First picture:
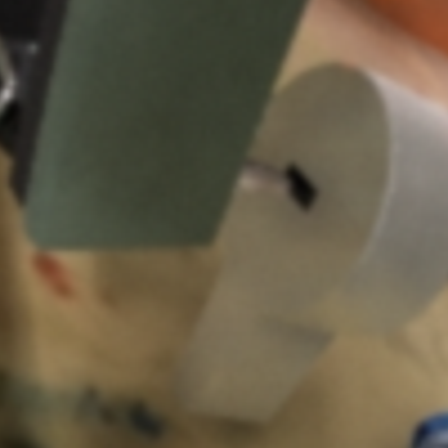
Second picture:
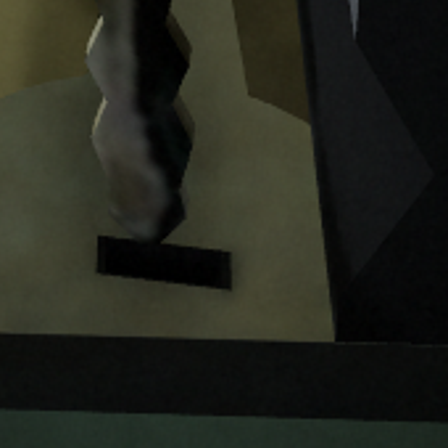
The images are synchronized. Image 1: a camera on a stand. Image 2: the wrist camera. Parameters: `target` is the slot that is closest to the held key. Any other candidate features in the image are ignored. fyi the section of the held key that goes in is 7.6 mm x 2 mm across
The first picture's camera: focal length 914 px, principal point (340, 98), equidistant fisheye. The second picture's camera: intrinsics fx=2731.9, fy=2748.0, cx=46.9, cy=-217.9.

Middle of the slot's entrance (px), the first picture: (298, 186)
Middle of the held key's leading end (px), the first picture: (287, 185)
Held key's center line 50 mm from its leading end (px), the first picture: (14, 101)
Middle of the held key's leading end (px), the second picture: (150, 233)
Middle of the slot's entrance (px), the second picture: (163, 262)
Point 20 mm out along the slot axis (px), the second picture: (204, 73)
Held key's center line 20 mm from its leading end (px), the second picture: (137, 44)
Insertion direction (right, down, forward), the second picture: [-0.12, 0.79, 0.60]
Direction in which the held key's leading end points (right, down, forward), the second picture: [0.07, 0.78, 0.62]
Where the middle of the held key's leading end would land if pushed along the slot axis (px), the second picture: (144, 261)
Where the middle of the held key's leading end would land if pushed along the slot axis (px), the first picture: (302, 190)

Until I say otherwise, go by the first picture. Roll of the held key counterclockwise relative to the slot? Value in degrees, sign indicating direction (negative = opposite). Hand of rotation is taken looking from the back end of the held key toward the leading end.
-5

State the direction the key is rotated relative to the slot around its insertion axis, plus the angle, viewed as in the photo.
clockwise, 5°

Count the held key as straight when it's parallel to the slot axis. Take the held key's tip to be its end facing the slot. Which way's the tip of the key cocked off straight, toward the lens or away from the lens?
Away

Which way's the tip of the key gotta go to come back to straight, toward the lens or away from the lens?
Toward

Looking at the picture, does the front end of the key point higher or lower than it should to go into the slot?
higher

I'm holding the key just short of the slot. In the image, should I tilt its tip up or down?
Down

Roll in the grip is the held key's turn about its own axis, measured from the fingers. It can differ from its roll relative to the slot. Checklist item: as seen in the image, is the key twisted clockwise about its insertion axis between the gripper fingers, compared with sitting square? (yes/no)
Yes

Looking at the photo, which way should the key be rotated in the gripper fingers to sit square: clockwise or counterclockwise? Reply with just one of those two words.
counterclockwise

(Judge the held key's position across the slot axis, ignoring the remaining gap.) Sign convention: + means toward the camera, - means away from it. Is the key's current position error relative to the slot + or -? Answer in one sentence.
The error is +.

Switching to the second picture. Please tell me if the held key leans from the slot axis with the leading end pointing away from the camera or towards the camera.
Away

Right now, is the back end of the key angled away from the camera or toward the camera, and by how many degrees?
Toward the camera, 3 degrees

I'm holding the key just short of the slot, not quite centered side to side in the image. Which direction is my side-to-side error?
Leftward.
